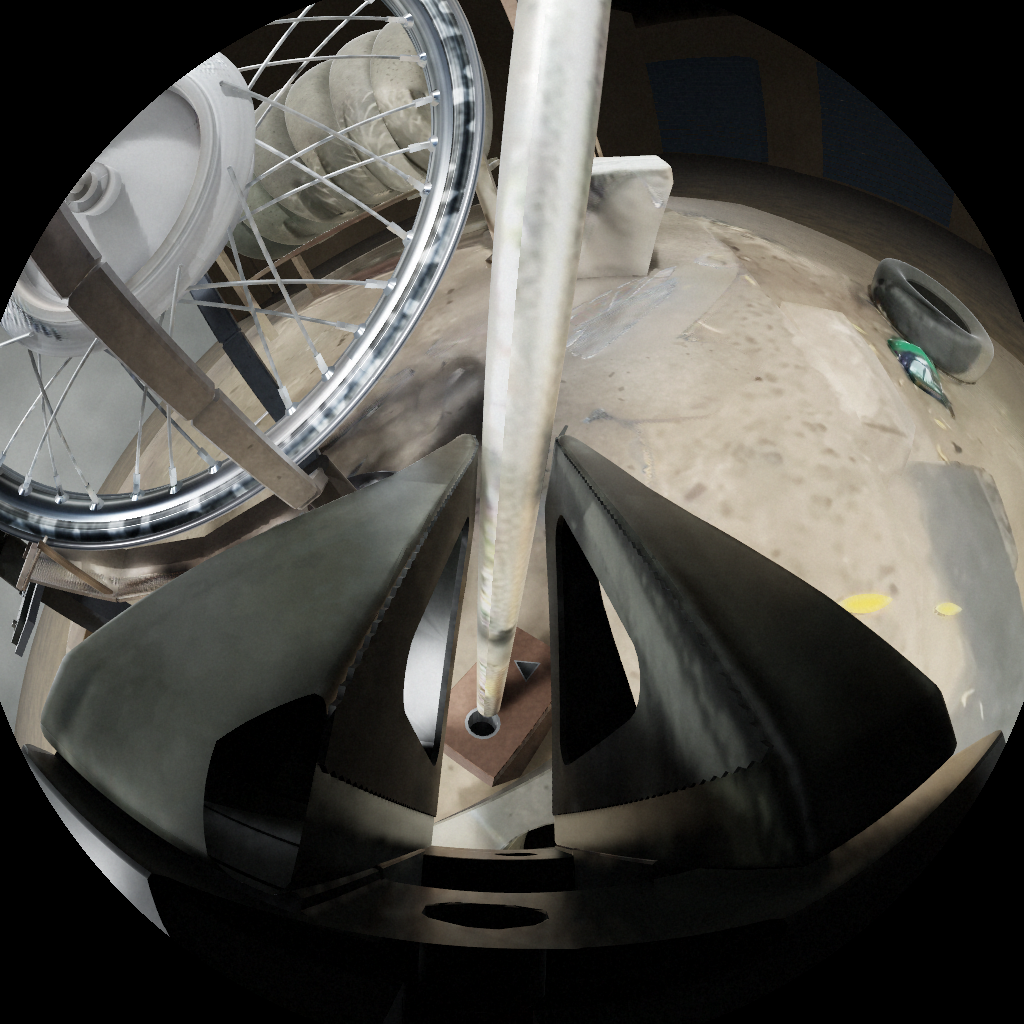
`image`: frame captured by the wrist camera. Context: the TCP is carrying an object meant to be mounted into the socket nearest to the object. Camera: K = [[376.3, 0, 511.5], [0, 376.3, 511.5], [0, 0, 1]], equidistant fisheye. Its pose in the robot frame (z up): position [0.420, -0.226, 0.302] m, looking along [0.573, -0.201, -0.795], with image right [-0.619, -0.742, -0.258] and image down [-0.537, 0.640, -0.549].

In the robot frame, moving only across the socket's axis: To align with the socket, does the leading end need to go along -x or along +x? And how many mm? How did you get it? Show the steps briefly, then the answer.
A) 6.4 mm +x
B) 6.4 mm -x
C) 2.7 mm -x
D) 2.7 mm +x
Move right ≈ -2.5 mm, along [-0.65, -0.69, -0.33]
Move to the far side ≈ -10.6 mm, along [0.76, -0.59, -0.28]
x: -2.5 × -0.65 + -10.6 × 0.76 = -6.4 mm
Answer: B
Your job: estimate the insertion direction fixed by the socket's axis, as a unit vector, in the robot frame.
[0.00, 0.43, -0.90]
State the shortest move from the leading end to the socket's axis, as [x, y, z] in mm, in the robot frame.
[-6.4, 8.0, 3.8]
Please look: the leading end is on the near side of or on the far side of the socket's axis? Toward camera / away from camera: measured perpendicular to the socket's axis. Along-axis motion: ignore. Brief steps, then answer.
Leading end at (488, 706), socket at (482, 722)
Gap along the axis ≈ 0.6 mm
Pushed straight in, it lands at (488, 706)
Its miss has a component of 16.9 px to the far side
Scale that way ≈ 1.59 px/mm
Offset = 16.9 / 1.59 = 10.6 mm
Answer: far side
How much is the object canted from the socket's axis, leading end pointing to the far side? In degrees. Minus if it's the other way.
5
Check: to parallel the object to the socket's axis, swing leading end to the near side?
yes
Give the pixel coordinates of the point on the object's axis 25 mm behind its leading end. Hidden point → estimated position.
(490, 693)
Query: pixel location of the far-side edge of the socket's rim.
(483, 709)
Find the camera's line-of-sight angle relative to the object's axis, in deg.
16
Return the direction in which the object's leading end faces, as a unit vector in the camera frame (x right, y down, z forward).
[-0.09, 0.71, 0.70]
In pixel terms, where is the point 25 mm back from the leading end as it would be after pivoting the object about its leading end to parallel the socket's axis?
(490, 689)
